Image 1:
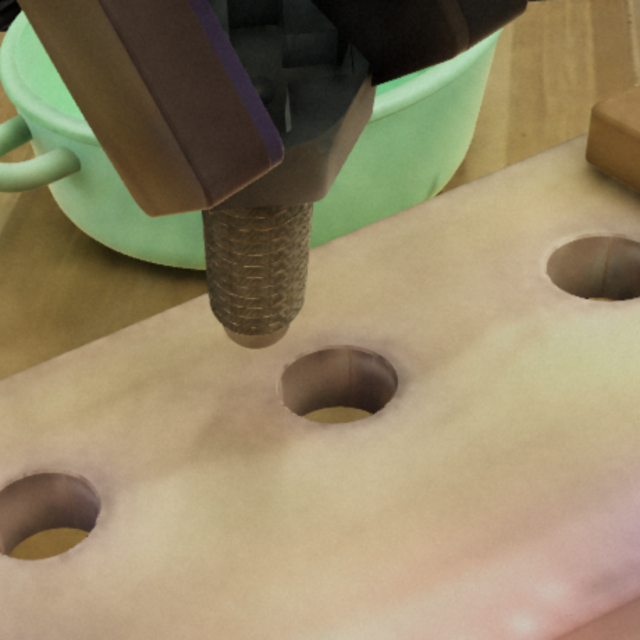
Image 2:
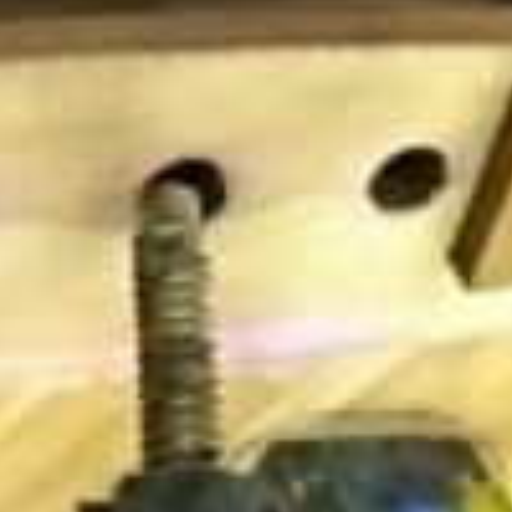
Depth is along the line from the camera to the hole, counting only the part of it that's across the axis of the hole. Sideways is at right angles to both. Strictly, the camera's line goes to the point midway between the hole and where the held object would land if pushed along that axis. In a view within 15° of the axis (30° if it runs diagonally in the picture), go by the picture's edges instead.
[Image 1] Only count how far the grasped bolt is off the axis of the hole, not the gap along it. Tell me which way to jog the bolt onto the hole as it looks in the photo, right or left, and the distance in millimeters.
Right, 9 millimeters
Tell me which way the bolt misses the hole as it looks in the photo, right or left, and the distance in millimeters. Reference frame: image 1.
Left, 9 millimeters
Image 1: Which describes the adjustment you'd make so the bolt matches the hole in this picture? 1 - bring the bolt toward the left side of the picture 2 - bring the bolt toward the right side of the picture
2
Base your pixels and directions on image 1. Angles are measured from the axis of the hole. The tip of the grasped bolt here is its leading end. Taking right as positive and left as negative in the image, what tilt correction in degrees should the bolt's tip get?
3°
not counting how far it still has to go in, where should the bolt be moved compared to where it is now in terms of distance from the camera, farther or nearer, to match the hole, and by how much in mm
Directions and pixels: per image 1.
nearer, 4 mm
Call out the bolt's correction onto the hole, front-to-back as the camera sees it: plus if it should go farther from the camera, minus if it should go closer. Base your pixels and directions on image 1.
-4 mm
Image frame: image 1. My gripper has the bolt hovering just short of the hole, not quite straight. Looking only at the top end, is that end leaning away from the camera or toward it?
Toward the camera.
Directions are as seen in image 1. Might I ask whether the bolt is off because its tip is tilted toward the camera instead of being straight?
No
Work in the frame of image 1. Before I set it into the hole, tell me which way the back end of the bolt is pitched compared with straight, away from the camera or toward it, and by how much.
Toward the camera by 26°
